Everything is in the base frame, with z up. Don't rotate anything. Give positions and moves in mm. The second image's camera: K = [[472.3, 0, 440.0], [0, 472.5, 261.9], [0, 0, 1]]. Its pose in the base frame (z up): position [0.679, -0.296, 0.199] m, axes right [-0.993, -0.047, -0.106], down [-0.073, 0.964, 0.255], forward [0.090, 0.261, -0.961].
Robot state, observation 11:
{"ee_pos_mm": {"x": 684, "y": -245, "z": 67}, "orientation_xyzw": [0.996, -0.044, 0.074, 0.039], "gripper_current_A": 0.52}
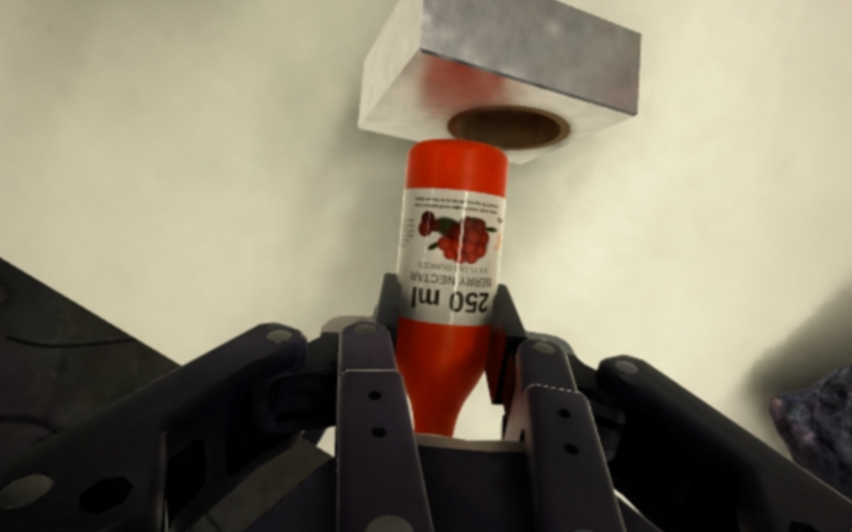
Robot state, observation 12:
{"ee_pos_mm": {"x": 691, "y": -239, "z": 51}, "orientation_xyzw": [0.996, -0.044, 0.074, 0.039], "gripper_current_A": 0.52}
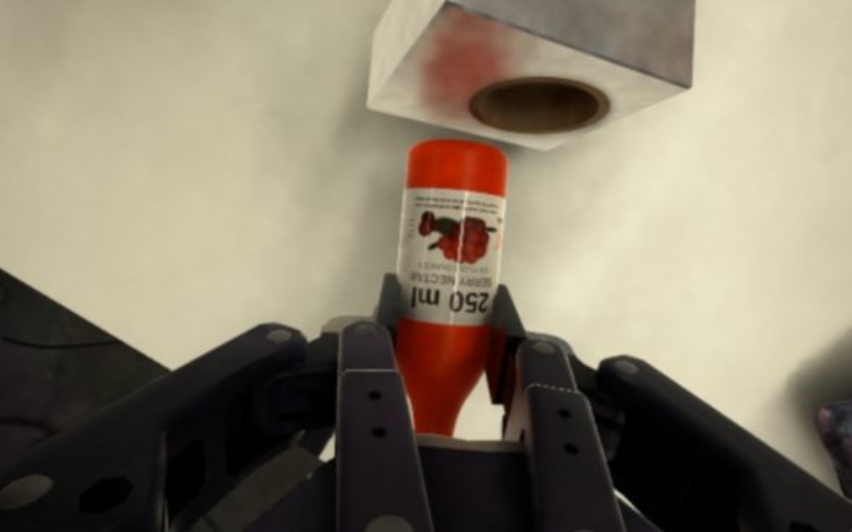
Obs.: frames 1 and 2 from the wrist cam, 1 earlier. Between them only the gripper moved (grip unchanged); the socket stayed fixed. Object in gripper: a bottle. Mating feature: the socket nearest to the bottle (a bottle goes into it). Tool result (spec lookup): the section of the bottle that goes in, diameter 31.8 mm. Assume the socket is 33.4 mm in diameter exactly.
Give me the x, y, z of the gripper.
{"x": 691, "y": -239, "z": 51}
